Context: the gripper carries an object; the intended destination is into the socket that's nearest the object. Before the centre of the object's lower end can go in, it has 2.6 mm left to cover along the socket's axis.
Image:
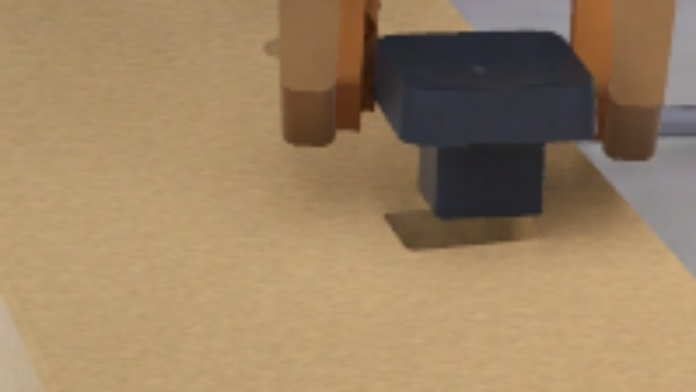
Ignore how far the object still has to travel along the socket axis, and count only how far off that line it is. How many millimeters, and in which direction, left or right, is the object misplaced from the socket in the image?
1 mm, right

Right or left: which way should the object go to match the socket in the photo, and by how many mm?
Left, 1 mm

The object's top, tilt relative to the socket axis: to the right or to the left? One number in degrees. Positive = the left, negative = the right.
-4

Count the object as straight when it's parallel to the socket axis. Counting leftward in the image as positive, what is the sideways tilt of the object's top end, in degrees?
-4°

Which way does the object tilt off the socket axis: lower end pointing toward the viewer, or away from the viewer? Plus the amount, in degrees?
away, 2 degrees

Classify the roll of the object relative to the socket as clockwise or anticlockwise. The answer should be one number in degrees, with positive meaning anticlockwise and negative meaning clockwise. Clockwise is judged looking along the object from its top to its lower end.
-1

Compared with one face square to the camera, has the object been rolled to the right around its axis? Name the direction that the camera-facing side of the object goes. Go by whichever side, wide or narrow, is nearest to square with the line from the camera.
yes

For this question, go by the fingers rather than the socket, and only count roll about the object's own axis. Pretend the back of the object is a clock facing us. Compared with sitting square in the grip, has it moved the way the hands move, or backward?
It has moved backward, 12°.
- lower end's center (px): [479, 200]
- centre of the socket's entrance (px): [461, 226]
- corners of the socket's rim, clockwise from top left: [380, 213], [514, 200], [544, 238], [408, 252]
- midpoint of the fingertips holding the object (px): [471, 114]
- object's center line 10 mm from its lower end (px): [484, 78]
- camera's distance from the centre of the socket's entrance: 41.6 cm
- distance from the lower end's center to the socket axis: 2 mm
